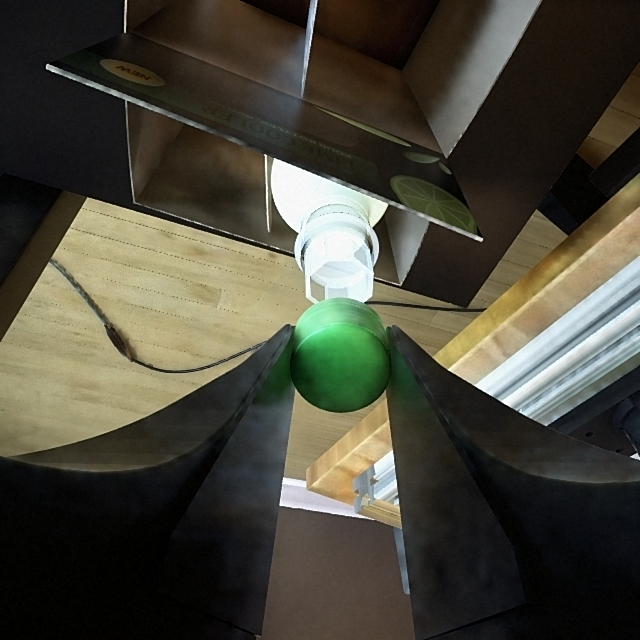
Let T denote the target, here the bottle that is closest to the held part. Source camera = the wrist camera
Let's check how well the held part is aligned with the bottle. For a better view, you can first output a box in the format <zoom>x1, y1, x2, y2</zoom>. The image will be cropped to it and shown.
<zoom>230, 210, 440, 420</zoom>
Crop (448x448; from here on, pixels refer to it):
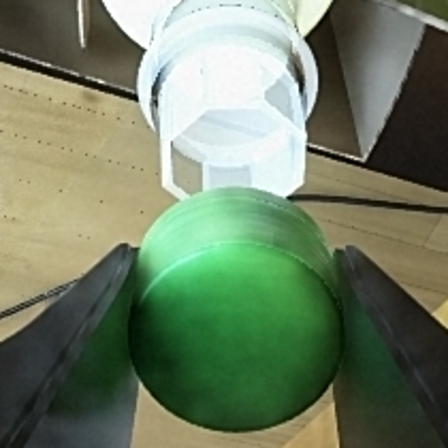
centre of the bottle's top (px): [232, 161]
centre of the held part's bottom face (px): [234, 280]
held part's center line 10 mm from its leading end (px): [235, 316]
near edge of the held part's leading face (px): [228, 186]
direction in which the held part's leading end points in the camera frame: [0.02, -0.39, 0.92]
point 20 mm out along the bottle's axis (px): [239, 260]
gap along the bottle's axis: 14.9 mm
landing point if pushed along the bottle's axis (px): [230, 207]
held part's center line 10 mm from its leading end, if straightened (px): [238, 336]
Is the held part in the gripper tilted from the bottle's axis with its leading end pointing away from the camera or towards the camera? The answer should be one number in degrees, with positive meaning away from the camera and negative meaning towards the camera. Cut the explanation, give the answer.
17
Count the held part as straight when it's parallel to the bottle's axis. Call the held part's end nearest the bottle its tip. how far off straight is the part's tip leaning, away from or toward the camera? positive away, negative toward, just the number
+17°
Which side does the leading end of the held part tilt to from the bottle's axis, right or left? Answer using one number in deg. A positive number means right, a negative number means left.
1
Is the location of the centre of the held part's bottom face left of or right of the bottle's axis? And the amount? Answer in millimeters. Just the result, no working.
0.7 mm left
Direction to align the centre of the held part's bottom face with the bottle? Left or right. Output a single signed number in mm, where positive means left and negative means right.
-0.7
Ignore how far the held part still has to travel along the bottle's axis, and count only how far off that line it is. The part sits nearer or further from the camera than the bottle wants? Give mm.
Further, 7.9 mm.
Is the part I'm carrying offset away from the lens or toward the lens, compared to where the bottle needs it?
It's offset away from the lens.
